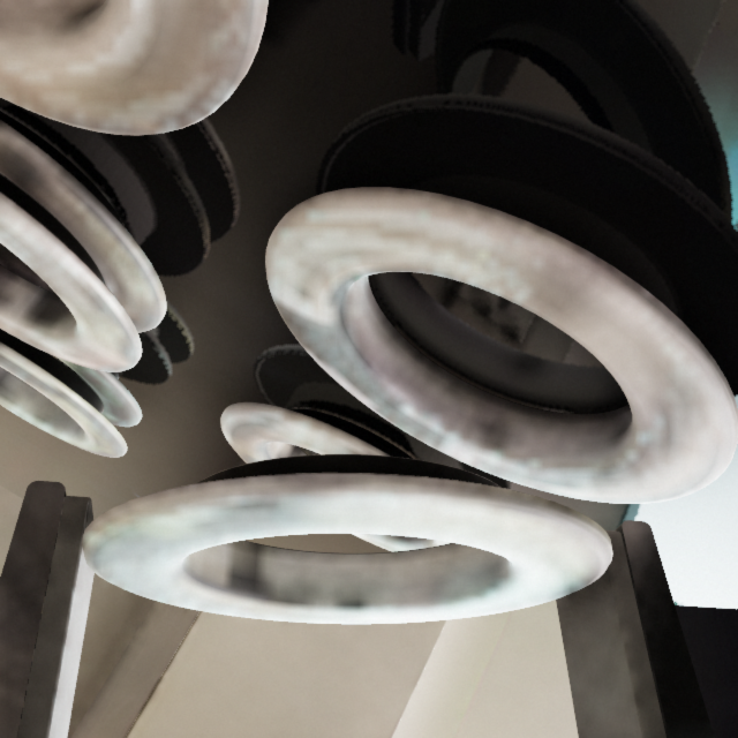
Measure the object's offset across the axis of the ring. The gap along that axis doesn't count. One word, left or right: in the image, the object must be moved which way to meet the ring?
right
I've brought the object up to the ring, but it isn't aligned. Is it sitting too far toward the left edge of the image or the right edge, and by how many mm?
The left edge, 6.7 mm
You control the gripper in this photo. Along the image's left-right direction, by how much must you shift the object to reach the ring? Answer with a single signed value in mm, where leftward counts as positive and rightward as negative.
-6.7 mm
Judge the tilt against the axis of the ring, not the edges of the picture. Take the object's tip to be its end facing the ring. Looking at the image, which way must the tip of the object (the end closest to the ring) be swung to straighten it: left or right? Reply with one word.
right
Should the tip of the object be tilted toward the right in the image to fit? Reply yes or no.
yes
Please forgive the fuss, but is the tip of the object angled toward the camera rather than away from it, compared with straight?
No
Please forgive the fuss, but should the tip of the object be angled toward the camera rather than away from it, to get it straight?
Yes
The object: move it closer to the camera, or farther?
Closer
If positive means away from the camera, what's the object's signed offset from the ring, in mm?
+7.7 mm
